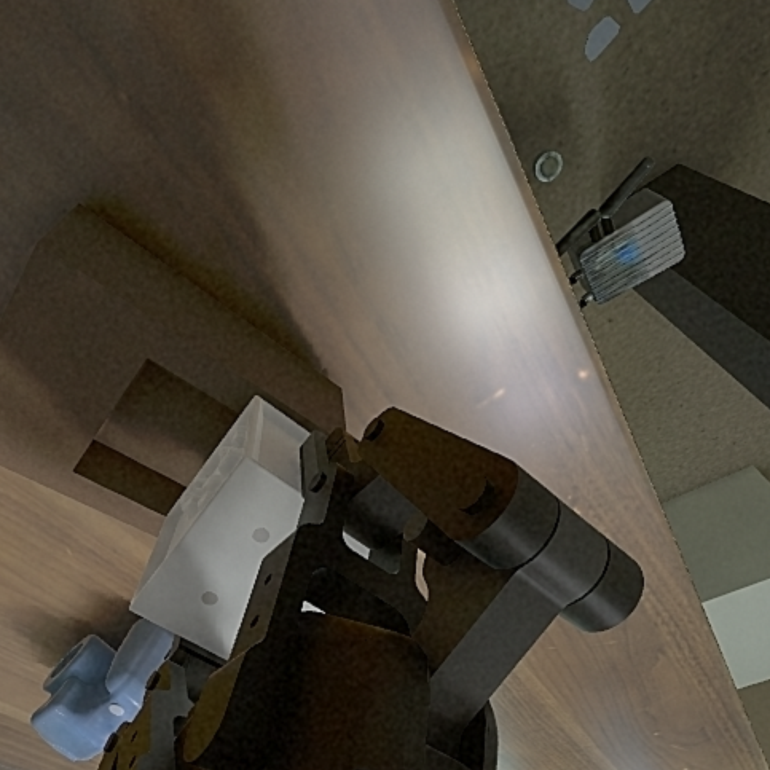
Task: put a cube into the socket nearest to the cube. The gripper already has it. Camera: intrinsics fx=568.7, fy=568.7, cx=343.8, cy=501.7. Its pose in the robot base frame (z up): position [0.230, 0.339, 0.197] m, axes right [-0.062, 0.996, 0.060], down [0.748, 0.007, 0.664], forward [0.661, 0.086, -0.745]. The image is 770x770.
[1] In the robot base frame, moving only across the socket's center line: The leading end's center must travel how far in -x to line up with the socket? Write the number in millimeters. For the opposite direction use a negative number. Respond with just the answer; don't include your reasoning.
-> 8
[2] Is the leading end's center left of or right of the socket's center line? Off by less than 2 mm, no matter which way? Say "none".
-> right
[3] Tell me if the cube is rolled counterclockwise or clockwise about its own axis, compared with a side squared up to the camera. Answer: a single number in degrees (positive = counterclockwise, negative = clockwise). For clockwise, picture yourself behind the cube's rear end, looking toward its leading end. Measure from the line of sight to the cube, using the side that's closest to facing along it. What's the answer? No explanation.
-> -33
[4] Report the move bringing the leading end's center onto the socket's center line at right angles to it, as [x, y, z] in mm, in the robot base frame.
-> [-8.3, -31.8, 0.0]
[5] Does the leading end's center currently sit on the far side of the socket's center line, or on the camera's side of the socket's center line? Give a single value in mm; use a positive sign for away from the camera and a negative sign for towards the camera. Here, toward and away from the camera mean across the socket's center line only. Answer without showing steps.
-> 3
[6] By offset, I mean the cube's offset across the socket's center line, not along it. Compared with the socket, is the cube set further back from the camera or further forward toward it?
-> Further back
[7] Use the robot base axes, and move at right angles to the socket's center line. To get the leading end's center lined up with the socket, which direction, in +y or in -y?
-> -y
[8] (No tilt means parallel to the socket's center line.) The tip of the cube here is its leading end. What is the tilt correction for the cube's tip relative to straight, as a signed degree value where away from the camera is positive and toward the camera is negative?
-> -15°
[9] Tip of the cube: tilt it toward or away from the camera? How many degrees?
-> Toward, 15°
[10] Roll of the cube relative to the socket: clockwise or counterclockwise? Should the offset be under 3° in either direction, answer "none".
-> none
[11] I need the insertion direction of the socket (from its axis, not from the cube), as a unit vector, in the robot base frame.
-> [0.00, 0.00, -1.00]
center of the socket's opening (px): [182, 459]
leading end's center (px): [275, 500]
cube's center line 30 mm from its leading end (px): [274, 545]
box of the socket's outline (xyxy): [71, 357, 294, 538]
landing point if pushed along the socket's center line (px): [276, 479]
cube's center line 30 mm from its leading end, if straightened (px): [272, 566]
